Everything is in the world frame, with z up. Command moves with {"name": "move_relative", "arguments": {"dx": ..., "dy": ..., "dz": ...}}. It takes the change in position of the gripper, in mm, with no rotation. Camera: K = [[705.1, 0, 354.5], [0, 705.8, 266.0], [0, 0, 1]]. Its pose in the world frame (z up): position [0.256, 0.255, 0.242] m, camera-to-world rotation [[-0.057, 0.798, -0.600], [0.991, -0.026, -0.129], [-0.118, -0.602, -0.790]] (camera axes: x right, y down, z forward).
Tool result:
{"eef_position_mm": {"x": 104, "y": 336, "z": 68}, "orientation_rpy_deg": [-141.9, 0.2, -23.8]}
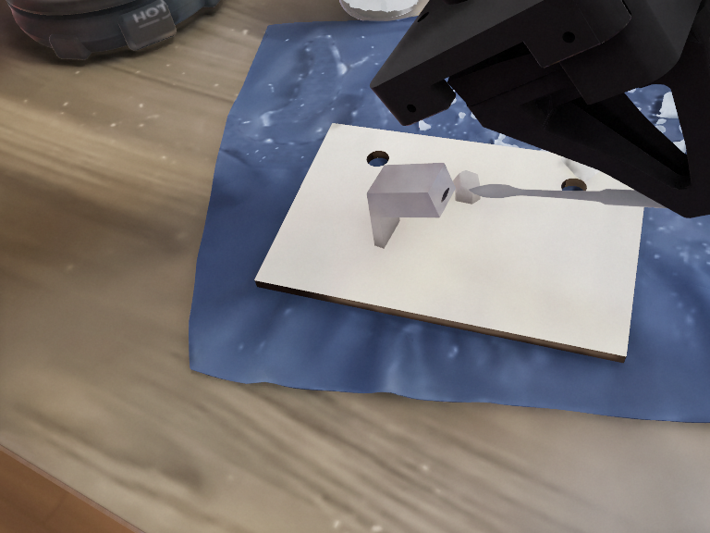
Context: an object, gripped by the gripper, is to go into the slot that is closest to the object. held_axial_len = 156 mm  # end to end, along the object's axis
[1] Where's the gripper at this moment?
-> {"x": 104, "y": 336, "z": 68}
